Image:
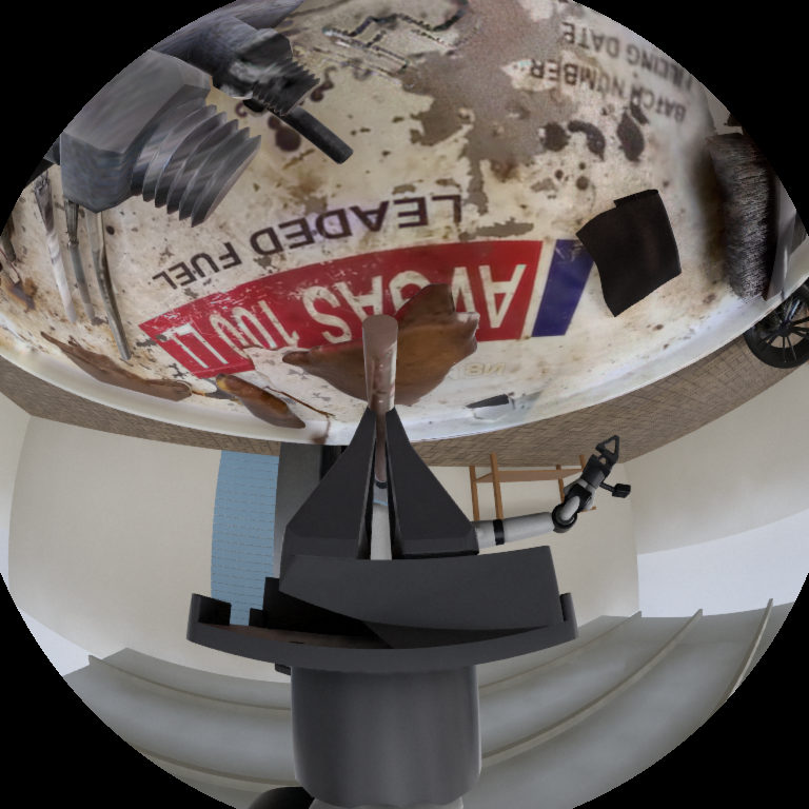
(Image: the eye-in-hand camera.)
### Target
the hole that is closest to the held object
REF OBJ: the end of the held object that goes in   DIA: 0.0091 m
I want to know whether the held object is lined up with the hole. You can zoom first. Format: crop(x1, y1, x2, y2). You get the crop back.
crop(330, 430, 440, 540)
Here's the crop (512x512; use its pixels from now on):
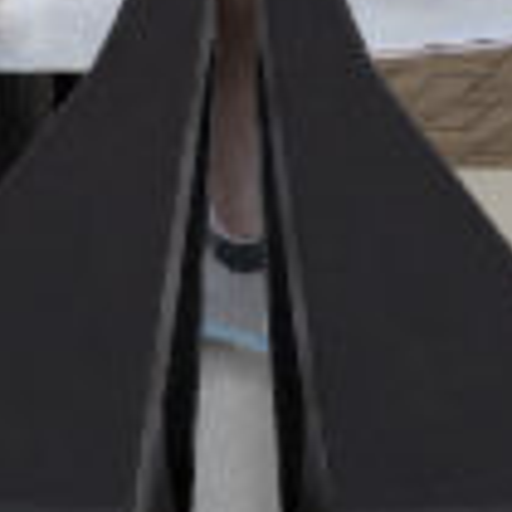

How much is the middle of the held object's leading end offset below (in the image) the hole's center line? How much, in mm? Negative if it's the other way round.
0

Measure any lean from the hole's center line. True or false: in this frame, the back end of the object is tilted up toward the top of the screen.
True

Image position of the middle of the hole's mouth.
[245, 238]

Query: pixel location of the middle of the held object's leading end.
[243, 215]

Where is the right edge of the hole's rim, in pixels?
[281, 239]

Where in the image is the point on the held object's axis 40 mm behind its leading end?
[239, 47]

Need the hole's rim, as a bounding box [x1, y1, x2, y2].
[210, 204, 280, 274]

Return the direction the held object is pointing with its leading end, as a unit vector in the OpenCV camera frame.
[-0.05, 0.65, 0.76]

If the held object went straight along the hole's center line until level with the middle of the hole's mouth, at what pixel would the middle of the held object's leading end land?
[244, 236]

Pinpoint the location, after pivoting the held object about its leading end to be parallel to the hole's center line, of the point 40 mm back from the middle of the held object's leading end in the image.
[239, 134]

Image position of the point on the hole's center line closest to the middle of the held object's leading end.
[244, 218]
